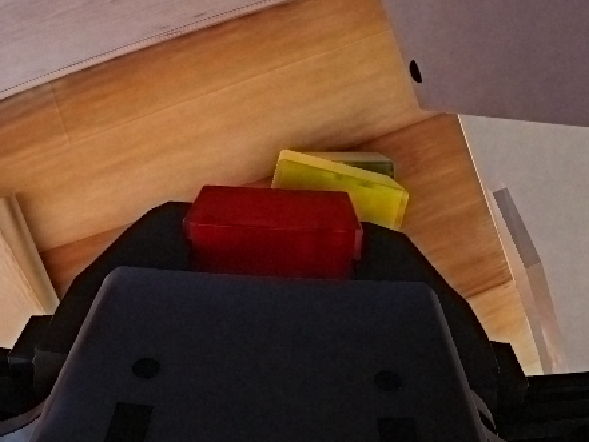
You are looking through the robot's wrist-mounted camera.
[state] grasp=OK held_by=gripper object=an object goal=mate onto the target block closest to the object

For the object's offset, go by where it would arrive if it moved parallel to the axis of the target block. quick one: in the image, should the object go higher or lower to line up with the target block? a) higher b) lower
a
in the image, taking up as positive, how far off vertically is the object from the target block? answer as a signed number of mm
-2 mm
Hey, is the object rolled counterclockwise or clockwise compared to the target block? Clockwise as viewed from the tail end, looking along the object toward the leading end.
Counterclockwise
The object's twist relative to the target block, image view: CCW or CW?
CCW
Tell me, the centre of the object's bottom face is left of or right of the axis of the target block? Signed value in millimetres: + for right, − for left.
-12
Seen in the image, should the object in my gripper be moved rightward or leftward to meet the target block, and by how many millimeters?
Rightward, 12 mm
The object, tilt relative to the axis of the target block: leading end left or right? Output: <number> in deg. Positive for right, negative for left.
-1
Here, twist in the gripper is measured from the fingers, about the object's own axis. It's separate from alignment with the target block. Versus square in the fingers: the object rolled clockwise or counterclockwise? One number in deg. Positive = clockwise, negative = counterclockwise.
0
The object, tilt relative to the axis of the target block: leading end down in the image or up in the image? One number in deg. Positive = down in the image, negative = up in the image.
-5
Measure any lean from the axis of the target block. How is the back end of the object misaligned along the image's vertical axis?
Tilted down
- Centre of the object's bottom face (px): (272, 253)
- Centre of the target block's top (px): (327, 240)
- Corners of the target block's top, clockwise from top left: (279, 157), (411, 191), (373, 319), (244, 287)
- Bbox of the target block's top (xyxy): [244, 157, 411, 319]
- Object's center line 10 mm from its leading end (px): (271, 269)
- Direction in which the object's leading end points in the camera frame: [0.02, -0.07, 1.00]
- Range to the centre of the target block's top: 14.1 cm
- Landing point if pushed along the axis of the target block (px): (272, 249)
